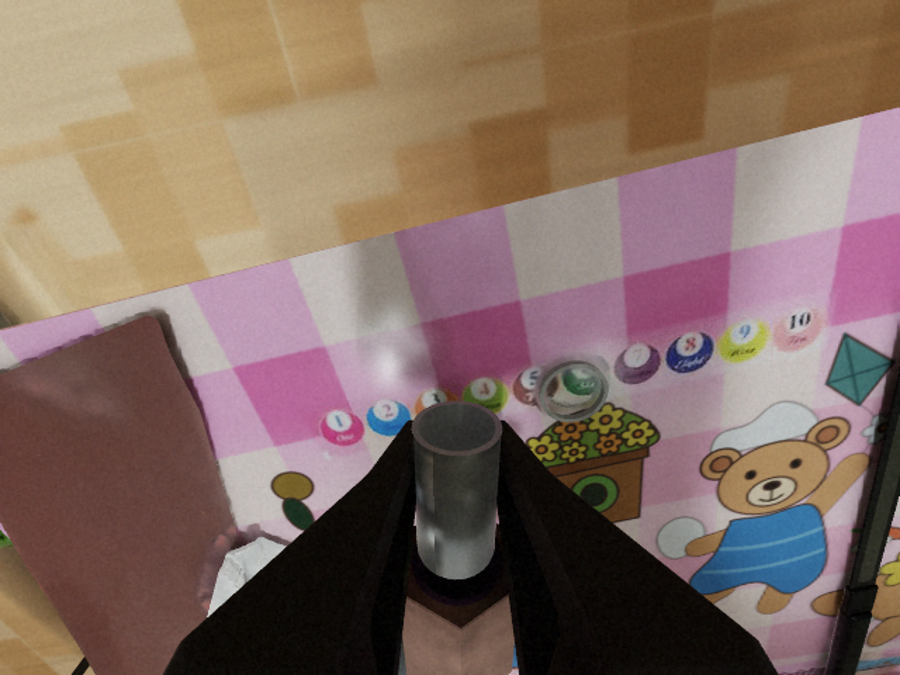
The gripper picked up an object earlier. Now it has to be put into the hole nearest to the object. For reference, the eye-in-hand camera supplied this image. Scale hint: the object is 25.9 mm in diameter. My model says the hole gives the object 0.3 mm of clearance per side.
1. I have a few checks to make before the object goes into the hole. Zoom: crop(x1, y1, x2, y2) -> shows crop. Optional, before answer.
crop(250, 395, 530, 675)
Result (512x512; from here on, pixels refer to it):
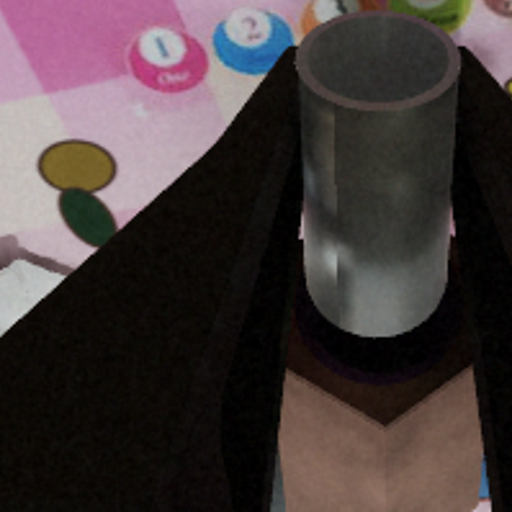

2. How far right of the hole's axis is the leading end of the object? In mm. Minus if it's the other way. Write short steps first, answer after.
Leading end at (376, 267), hole at (378, 295)
Gap along the axis ≈ 3.4 mm
Pushed straight in, it lands at (376, 280)
Its miss has a component of 2.3 px left
Scale that way ≈ 5.42 px/mm
Offset = 2.3 / 5.42 = 0.4 mm
Answer: -0.4

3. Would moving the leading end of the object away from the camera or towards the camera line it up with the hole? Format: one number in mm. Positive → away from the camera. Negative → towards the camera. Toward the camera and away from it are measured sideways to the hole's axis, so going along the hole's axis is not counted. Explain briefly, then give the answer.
Leading end at (376, 267), hole at (378, 295)
Gap along the axis ≈ 3.4 mm
Pushed straight in, it lands at (376, 280)
Its miss has a component of 15.6 px away from the camera
Scale that way ≈ 5.08 px/mm
Offset = 15.6 / 5.08 = 3.1 mm
Answer: -3.1

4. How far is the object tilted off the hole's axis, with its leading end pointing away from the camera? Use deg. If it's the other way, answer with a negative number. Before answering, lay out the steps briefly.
If it were straight, the object would be seen about 38° from end-on
It's seen about 38° from end-on
Its rear end leans 38 - 38 = 0°
Answer: 0

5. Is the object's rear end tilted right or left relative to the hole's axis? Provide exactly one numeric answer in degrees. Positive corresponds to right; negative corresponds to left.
1
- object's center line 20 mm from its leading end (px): (376, 185)
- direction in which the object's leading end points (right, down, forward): [0.00, 0.92, 0.38]
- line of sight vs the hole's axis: 36 deg
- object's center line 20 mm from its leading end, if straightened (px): (375, 186)
